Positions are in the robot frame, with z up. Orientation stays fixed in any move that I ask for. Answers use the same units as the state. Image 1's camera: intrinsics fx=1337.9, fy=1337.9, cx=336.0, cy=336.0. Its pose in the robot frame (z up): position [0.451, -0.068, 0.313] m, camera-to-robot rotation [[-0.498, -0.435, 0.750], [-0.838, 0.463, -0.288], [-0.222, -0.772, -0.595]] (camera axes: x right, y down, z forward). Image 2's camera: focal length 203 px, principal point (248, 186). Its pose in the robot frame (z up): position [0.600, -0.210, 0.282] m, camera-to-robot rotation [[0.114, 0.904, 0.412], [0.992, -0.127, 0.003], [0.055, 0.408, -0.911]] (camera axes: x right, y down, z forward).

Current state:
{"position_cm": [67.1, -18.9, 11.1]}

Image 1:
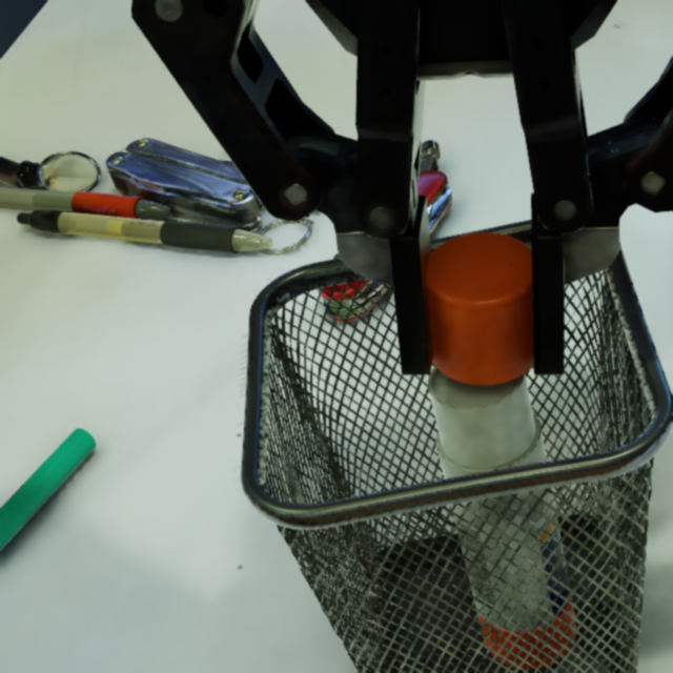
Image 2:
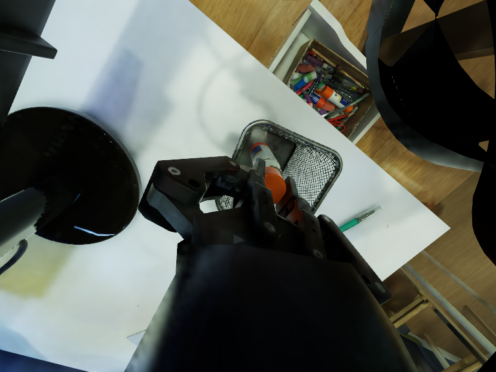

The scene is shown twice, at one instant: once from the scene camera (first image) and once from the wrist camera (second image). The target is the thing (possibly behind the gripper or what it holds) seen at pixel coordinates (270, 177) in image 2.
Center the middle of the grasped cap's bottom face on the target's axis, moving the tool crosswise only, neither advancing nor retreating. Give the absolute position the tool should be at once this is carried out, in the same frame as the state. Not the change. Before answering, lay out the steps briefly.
Now at [67.1, -18.9, 11.1]
Move by [0.0, 0.4, 0.0]
x: 67.1 + 0.0 = 67.1
y: -18.9 + 0.4 = -18.5
z: 11.1 + 0.0 = 11.1
So: [67.1, -18.5, 11.1]
